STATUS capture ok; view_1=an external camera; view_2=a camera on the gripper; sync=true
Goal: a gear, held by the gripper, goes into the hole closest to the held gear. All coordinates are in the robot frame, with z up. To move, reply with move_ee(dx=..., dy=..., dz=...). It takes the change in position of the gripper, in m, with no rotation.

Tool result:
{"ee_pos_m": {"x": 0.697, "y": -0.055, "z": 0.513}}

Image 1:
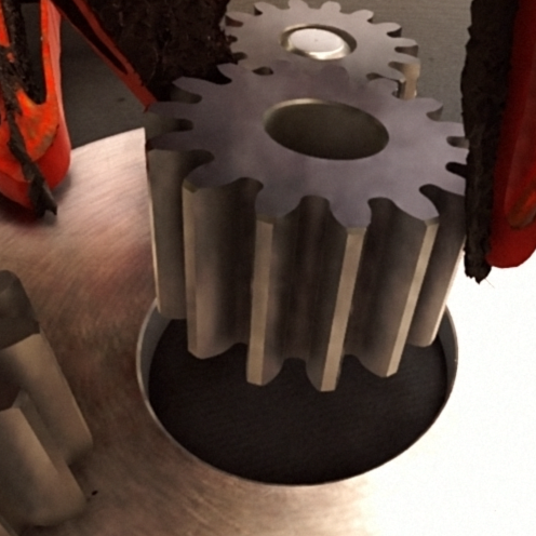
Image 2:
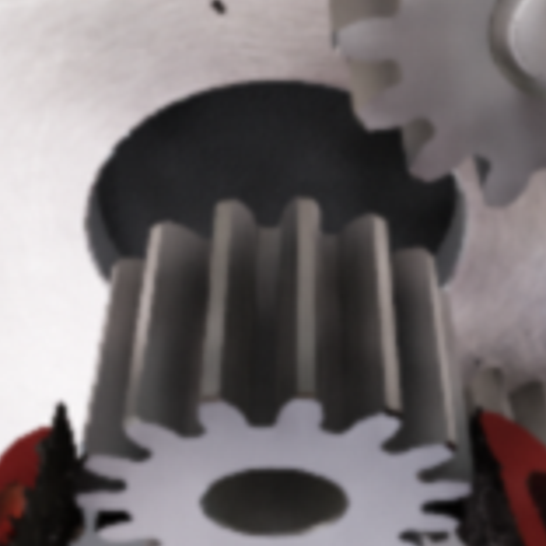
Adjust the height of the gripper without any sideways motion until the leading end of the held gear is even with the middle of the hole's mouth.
move_ee(dx=0.000, dy=0.000, dz=-0.013)

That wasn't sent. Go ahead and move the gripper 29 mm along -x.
move_ee(dx=-0.029, dy=0.000, dz=0.000)
